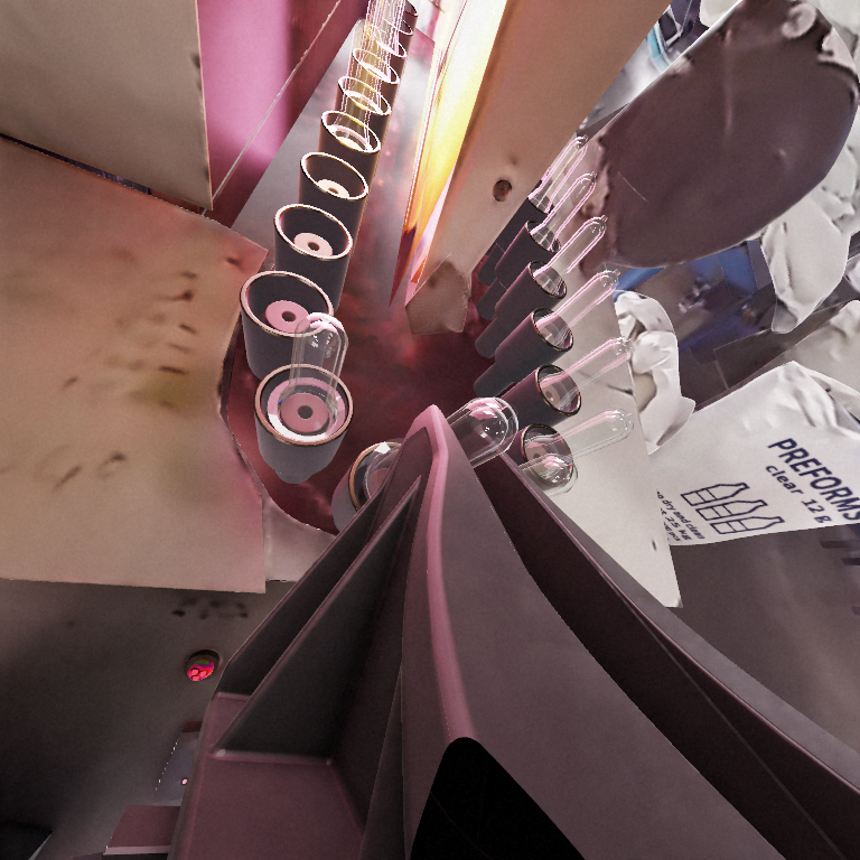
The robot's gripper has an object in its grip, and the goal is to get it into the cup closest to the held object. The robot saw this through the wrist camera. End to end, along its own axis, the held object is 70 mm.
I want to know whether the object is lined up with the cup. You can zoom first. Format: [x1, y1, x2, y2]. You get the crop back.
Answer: [350, 330, 600, 580]
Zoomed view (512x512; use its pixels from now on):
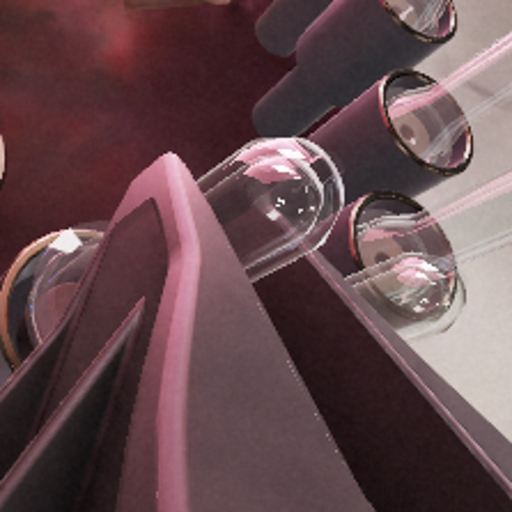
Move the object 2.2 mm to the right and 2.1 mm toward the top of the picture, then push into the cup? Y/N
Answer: No. Tilt the object's rear end 5° to the left, pivoting on its leading end. Then make that move, and guide it straight in.
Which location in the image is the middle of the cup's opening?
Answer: [90, 314]
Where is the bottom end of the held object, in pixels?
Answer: [86, 318]
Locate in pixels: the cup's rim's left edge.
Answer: [8, 305]
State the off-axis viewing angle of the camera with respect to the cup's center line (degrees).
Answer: 23
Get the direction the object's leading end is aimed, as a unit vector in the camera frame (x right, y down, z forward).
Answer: [-0.50, 0.40, 0.77]
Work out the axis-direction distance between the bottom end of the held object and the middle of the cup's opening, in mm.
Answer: 4.4
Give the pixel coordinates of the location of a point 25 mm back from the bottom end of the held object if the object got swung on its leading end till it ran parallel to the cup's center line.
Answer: [133, 282]
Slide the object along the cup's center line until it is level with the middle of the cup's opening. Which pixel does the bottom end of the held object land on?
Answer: [79, 323]
